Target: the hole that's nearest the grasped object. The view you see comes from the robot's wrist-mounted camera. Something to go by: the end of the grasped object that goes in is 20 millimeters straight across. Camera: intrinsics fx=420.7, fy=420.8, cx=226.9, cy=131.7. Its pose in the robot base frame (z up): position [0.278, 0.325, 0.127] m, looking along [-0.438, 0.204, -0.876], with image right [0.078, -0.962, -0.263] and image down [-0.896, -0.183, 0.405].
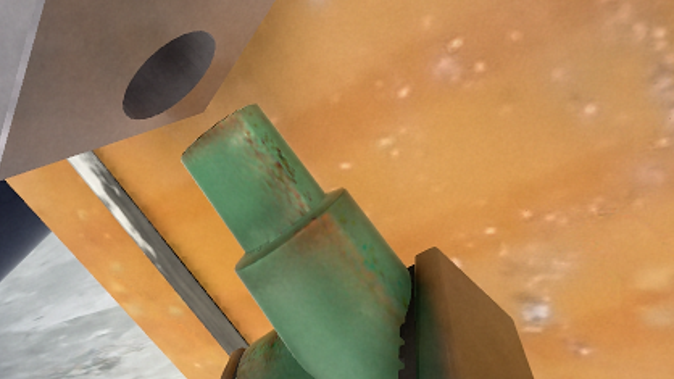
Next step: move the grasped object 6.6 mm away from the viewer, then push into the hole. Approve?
No. That move goes the wrong way. Tilt the grasped object's rear end 6 degrees to the right and 6 degrees toward the viewer, pivoting on its leading end. Move the grasped object 6.6 mm toward the viewer. Then guide it straight in.

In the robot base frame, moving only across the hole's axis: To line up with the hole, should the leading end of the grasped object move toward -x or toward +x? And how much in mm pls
+x, 4.1 mm

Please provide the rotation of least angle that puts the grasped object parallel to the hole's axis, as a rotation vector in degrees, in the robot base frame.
[0, 4, 8]

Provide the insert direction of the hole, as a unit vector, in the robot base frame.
[0.46, 0.82, -0.35]

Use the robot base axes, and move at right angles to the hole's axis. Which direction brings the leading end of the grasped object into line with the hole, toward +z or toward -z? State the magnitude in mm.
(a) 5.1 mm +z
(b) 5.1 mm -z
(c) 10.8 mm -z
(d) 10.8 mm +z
a

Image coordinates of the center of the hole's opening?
x=171, y=77

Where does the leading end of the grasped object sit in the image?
x=218, y=131

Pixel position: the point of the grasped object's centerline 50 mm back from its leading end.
x=372, y=339

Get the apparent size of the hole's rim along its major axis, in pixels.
116 px

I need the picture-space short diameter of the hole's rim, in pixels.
53 px

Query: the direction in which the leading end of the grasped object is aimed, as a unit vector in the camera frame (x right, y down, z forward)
[-0.59, -0.79, 0.16]

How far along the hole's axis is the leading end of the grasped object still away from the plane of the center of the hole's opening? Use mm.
13.2 mm

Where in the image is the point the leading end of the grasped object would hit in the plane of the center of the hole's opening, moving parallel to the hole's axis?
x=179, y=89

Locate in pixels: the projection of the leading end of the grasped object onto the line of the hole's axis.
x=213, y=123

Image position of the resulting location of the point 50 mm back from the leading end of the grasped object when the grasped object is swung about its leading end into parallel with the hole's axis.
x=403, y=329
